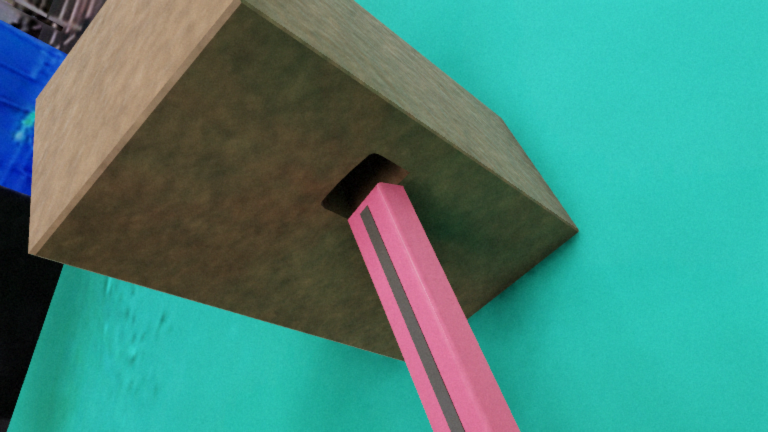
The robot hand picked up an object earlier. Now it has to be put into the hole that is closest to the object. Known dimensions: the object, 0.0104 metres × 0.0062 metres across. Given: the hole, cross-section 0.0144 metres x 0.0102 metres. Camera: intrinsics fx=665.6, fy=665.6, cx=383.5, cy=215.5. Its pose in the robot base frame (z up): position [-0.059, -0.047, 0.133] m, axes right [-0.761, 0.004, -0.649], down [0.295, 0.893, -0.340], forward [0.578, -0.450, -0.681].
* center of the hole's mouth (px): (363, 188)
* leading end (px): (373, 202)
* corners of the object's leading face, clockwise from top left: (376, 181), (402, 185), (371, 222), (345, 219)
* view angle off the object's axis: 56.2 deg
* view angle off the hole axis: 47.1 deg
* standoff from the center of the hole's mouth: 2.7 mm
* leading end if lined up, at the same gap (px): (368, 199)
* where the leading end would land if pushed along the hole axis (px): (369, 192)
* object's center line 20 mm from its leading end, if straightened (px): (411, 290)
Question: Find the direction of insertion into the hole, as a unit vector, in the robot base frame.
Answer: [0.40, -0.92, 0.00]
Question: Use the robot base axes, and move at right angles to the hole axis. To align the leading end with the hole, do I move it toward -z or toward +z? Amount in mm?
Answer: +z, 1.7 mm
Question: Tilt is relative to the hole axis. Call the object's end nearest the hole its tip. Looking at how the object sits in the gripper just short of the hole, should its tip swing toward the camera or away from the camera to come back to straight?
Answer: Its tip should swing 7.6° away from the camera.
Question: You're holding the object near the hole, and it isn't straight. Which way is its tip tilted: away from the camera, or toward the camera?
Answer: toward
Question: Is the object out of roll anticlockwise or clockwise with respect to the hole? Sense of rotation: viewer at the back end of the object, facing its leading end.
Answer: anticlockwise
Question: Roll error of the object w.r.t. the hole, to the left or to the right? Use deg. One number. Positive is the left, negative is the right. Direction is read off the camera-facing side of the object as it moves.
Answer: 13.5
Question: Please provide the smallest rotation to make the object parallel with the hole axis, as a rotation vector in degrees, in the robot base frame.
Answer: [6, 3, 3]
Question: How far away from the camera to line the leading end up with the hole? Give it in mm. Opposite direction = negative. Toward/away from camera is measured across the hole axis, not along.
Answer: -1.6
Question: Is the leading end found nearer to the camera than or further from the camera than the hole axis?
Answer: further
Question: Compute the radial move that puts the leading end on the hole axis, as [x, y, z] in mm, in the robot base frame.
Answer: [-0.1, -0.1, 1.7]
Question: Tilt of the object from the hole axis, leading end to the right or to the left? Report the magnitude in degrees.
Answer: left, 0.4 deg
